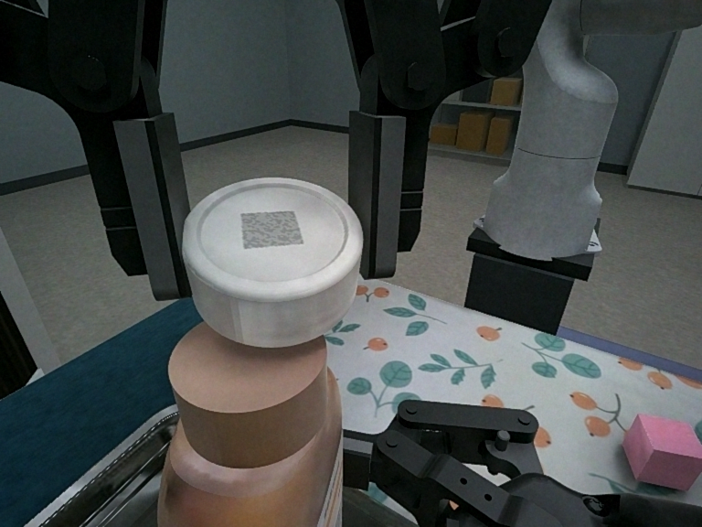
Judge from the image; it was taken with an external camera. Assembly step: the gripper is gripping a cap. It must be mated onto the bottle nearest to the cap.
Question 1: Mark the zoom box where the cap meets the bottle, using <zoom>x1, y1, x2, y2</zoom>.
<zoom>80, 160, 410, 490</zoom>
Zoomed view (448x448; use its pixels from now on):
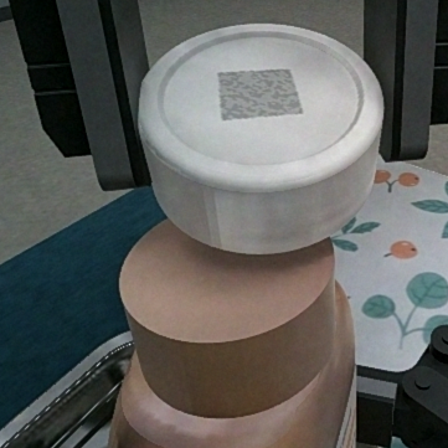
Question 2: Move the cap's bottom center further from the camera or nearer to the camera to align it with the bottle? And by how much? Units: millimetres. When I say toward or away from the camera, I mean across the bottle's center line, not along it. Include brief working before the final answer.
Bottom at (267,161), bottle at (230,258)
Gap along the axis ≈ 11.2 mm
Pushed straight on, it lands at (271,209)
Its miss has a component of 42.9 px further from the camera
Scale that way ≈ 3.31 px/mm
Offset = 42.9 / 3.31 = 13.0 mm
Answer: 13.0 mm nearer
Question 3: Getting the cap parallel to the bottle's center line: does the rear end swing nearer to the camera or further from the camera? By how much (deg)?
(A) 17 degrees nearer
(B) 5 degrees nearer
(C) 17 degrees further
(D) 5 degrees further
C
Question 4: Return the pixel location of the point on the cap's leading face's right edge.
(372,150)
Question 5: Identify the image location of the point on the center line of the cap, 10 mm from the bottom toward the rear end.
(265,124)
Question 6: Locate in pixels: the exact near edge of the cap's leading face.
(280,254)
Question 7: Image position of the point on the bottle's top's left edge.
(117,275)
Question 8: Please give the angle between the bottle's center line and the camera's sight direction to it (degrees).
50
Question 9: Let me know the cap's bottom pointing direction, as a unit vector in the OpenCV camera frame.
[-0.10, 0.69, 0.71]
